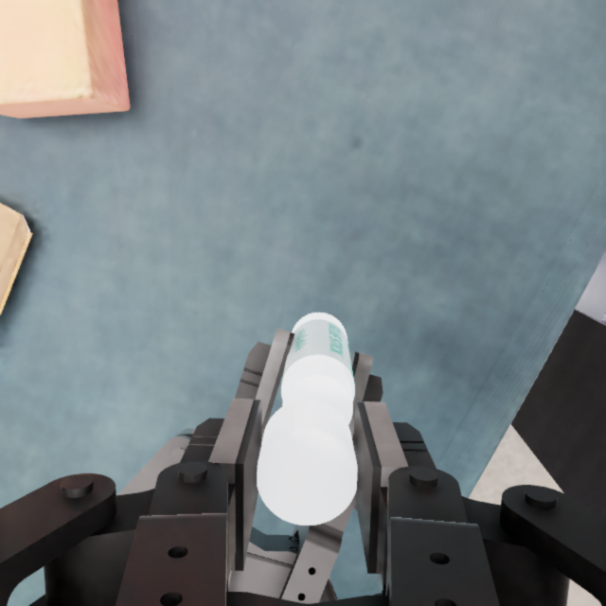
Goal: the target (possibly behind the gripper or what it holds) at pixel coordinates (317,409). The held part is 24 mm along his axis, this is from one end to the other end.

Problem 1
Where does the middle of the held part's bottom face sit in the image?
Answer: (307, 442)
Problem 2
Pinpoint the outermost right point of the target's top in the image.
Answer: (353, 410)
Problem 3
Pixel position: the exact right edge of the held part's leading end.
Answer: (351, 443)
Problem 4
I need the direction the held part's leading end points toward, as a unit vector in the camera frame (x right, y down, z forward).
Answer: [0.01, -0.13, 0.99]
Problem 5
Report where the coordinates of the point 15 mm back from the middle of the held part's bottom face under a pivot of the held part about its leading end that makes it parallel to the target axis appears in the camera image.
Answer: (306, 467)
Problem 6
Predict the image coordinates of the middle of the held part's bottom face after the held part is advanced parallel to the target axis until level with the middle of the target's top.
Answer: (308, 421)
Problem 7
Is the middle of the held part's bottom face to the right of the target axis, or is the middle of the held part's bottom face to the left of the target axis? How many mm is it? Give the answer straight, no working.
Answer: 2.6 mm left
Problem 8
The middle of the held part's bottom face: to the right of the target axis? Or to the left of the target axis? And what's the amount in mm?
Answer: 2.6 mm left
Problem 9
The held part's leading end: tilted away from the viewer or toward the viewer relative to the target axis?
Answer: away
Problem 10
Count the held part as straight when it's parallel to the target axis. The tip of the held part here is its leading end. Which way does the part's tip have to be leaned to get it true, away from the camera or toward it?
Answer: Toward
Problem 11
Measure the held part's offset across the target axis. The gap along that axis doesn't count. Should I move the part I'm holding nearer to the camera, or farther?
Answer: I should move it nearer.
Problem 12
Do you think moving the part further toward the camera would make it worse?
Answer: No
